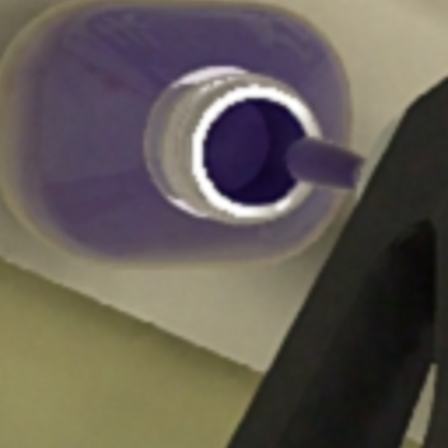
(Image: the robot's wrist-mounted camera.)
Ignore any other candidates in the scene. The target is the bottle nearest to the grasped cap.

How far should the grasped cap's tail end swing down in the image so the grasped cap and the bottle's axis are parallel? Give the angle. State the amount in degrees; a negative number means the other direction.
0

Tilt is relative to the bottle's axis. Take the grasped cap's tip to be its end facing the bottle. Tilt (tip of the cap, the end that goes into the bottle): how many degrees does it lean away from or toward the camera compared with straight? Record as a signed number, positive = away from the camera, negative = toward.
-9°

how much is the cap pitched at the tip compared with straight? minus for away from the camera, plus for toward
+9°

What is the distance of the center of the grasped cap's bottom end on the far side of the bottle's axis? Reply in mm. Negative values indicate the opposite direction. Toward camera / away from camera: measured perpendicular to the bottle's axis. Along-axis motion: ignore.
3

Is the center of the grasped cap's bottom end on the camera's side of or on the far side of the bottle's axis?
Far side
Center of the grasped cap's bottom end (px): (301, 157)
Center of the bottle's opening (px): (256, 152)
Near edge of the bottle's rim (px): (205, 138)
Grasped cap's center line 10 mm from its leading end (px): (354, 172)
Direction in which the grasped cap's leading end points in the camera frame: [-0.50, -0.07, 0.87]
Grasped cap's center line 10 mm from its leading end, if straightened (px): (337, 167)
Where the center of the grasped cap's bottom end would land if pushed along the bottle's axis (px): (288, 154)
